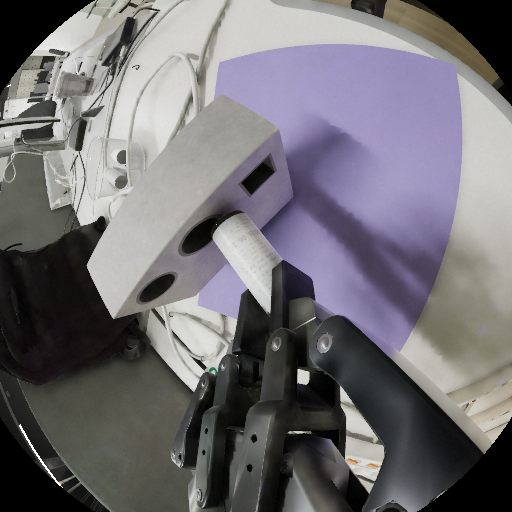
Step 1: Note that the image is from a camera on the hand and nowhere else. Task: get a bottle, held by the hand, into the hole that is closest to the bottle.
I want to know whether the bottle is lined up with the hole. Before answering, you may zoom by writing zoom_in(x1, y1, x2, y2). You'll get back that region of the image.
zoom_in(130, 150, 290, 310)
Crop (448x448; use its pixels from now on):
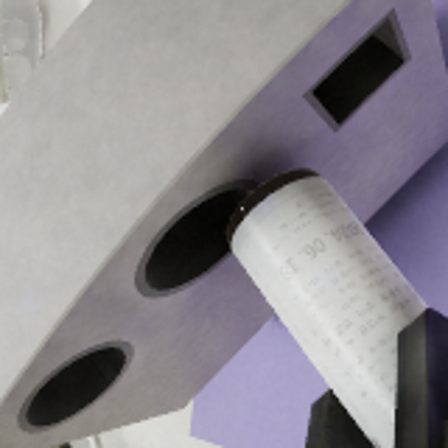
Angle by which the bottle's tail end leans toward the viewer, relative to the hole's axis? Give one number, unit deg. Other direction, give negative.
2
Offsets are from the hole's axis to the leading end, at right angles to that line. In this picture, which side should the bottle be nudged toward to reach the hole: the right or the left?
It should be nudged toward the left.
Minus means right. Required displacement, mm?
15.6 mm
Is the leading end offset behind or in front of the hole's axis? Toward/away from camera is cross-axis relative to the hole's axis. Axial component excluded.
behind
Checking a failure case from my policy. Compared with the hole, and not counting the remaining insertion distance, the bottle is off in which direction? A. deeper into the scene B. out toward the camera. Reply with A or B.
A
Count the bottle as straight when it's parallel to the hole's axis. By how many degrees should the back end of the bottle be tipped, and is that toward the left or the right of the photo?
6°, toward the right.
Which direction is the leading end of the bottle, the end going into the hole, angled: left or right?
right
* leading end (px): (271,204)
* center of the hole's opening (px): (202,241)
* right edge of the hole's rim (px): (253,194)
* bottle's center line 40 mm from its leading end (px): (389,360)
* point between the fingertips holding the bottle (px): (408,377)
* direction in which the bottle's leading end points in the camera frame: [-0.59, -0.77, 0.22]
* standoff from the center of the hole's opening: 3.1 mm
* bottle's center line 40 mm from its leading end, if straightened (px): (405,347)
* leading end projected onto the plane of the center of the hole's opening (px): (261,194)
